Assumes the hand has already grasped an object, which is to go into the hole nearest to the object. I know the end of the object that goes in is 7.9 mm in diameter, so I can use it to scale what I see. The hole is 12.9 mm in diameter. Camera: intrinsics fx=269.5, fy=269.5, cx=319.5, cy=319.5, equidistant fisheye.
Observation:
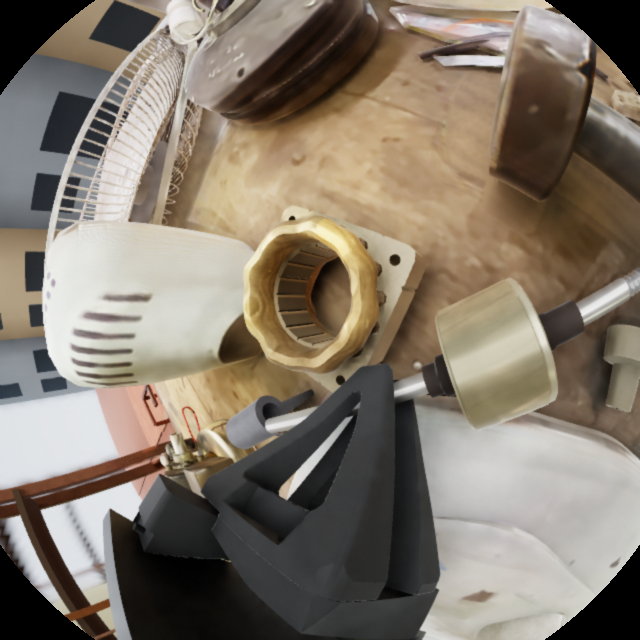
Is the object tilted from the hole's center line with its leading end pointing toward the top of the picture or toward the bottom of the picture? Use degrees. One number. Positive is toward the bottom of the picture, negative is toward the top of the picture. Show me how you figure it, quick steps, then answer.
Leading end at (269, 426)
50 mm back along its center line: (350, 406)
If it were straight, that would be at (339, 384)
The difference has a component of 24.5 px toward the bottom of the picture
At about 2.46 px/mm, that's 24.5 / 2.46 = 10.0 mm
Its rear end leans asin(10.0 / 50) = 12° that way, so its leading end points toward the top of the picture
Answer: -12

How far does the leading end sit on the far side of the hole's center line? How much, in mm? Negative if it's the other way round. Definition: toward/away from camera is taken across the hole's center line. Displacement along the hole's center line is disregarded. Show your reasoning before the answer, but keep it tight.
Leading end at (269, 426), hole at (272, 413)
Gap along the axis ≈ 1.3 mm
Pushed straight in, it lands at (268, 426)
Its miss has a component of 10.7 px nearer to the camera
Scale that way ≈ 1.41 px/mm
Offset = 10.7 / 1.41 = 7.6 mm
Answer: -7.6
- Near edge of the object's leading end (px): (264, 429)
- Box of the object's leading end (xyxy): [263, 418, 275, 433]
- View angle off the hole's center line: 42 degrees
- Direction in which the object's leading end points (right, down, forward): [-0.76, 0.40, 0.51]
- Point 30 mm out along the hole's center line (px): (308, 390)
